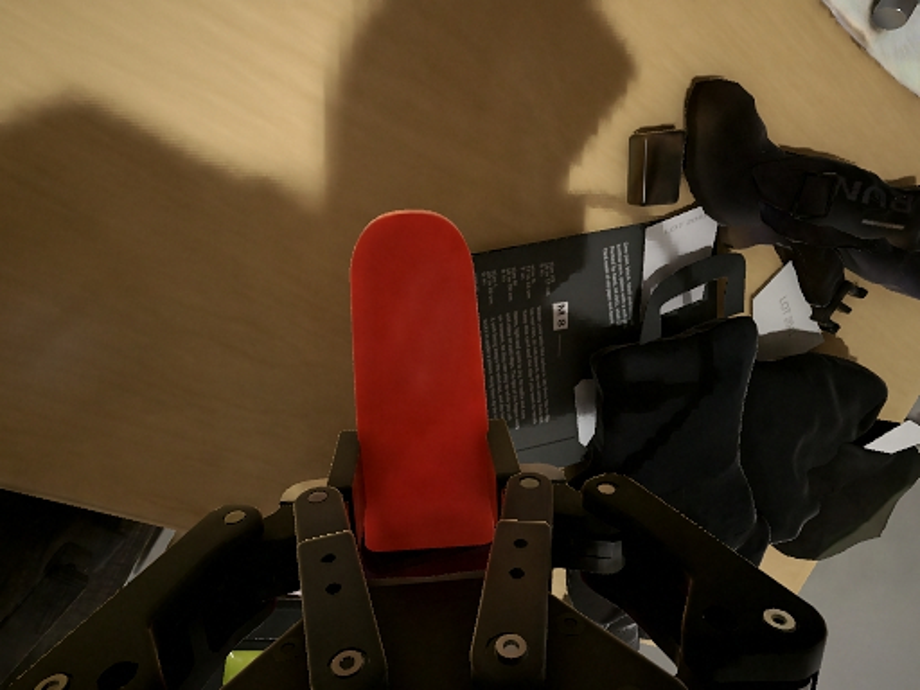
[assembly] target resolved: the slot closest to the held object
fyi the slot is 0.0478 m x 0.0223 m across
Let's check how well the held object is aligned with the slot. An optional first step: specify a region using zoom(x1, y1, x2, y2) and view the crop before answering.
zoom(190, 40, 740, 590)
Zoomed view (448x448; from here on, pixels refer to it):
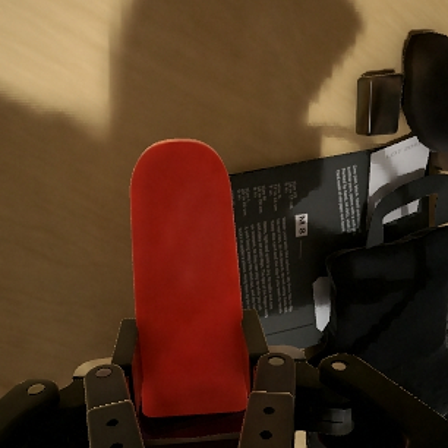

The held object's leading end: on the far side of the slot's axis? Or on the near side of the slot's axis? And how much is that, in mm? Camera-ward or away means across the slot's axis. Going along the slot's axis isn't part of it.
3.1 mm to the near side

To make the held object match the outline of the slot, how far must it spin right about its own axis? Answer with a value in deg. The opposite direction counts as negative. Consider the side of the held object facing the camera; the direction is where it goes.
18.1

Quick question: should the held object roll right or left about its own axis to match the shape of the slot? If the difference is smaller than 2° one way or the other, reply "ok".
right

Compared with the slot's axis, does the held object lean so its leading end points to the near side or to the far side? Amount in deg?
0.5° to the far side

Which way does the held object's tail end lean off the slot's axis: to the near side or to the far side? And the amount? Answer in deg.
0.5° to the near side

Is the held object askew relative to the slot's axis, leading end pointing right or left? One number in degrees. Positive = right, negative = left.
0.3

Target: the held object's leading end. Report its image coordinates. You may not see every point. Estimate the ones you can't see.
(195, 401)

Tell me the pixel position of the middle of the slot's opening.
(195, 407)

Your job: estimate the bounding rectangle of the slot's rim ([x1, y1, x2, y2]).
[137, 382, 253, 435]

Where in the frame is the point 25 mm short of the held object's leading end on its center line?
(192, 348)

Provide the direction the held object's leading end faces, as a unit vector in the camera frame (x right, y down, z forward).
[0.04, 0.95, 0.32]

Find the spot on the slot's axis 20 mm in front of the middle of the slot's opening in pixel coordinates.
(193, 365)

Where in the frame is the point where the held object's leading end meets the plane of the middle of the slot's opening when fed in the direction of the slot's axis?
(195, 411)

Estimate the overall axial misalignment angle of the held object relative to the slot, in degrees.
0.6
